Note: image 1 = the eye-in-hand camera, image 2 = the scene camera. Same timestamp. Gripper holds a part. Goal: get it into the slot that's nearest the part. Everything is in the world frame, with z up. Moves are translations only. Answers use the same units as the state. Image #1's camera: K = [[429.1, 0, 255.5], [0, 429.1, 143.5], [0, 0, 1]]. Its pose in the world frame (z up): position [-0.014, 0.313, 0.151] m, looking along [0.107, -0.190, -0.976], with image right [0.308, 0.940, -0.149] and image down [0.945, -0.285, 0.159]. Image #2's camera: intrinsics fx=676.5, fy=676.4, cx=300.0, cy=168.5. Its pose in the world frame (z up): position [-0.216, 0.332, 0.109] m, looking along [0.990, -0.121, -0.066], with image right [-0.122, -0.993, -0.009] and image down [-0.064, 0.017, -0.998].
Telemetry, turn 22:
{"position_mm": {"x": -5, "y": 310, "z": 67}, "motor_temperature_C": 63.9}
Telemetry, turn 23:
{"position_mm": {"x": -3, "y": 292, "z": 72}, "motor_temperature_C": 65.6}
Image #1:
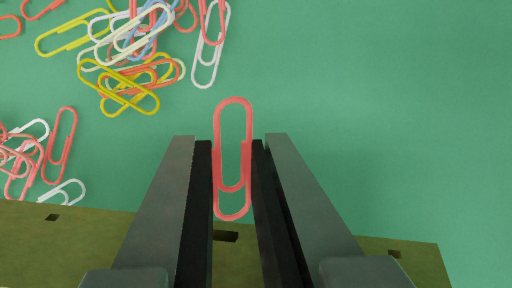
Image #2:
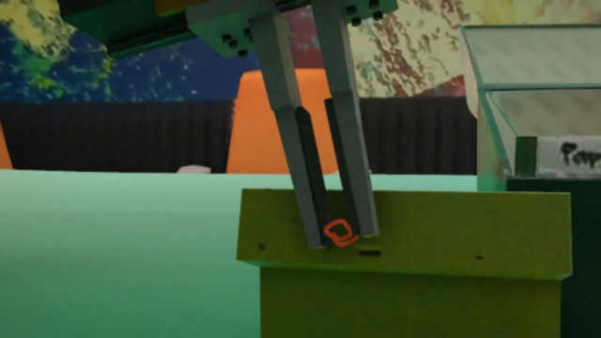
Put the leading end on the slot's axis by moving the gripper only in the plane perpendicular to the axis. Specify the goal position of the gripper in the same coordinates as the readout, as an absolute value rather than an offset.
{"x": -5, "y": 288, "z": 70}
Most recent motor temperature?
65.6 C
